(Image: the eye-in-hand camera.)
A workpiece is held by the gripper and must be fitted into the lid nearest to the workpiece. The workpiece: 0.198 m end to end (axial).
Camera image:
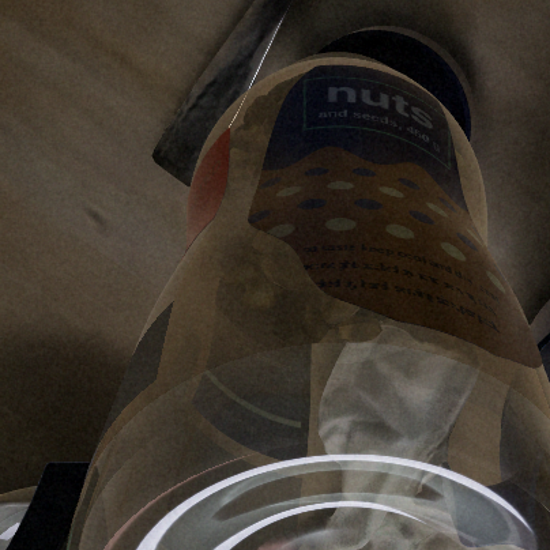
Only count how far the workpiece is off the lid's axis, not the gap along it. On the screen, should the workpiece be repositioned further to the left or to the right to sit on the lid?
It should be repositioned further to the right.

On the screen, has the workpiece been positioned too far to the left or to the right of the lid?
It has been positioned too far to the left.

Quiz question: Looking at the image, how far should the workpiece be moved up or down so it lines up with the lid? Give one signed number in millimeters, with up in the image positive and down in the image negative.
+3 mm

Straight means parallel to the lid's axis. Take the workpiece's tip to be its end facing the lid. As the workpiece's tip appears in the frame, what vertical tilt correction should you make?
Tip tilted down

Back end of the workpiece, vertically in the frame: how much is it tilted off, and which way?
7°, down

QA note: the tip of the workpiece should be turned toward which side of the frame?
Right

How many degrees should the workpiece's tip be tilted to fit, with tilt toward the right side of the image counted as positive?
14°
